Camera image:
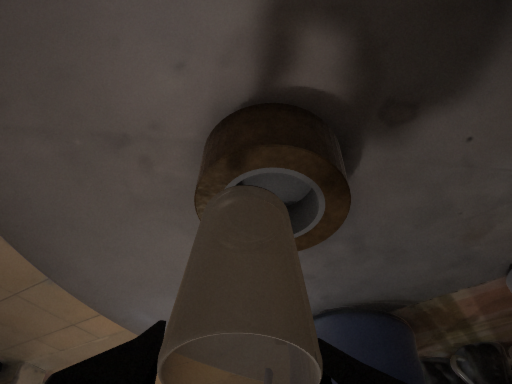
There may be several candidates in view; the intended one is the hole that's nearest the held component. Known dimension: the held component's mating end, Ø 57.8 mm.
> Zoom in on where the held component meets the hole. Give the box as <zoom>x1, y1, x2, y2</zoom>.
<zoom>150, 84, 450, 384</zoom>
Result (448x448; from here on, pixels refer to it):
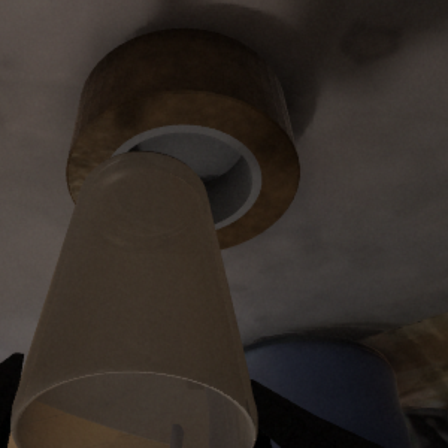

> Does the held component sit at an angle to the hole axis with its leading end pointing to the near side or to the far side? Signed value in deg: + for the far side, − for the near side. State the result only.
7

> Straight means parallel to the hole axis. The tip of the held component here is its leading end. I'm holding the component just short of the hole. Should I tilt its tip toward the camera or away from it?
Toward the camera.

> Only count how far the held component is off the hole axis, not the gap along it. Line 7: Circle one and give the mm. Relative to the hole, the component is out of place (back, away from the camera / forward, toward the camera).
Back, away from the camera, 4.1 mm

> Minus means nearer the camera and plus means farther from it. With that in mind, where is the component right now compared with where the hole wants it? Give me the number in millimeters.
+4.1 mm

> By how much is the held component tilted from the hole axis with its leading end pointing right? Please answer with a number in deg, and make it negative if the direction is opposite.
-1

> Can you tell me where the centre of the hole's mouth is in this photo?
[182, 185]

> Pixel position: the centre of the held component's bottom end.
[143, 199]

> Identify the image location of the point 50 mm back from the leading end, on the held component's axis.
[139, 293]

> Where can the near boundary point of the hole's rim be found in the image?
[185, 132]

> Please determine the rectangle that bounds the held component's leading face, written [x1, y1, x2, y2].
[81, 149, 205, 243]

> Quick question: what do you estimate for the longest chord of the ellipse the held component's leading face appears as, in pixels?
124 px

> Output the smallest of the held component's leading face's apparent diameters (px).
94 px

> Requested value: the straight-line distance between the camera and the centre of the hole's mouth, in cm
23.4 cm

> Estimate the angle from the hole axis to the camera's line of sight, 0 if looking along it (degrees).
46°

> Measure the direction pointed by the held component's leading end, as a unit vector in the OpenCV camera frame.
[0.00, -0.60, 0.80]

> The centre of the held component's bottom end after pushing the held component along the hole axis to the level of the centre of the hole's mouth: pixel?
[144, 191]

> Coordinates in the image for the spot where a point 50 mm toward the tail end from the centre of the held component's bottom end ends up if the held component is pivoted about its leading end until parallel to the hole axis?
[137, 303]

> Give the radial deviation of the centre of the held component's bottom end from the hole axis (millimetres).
16.7 mm
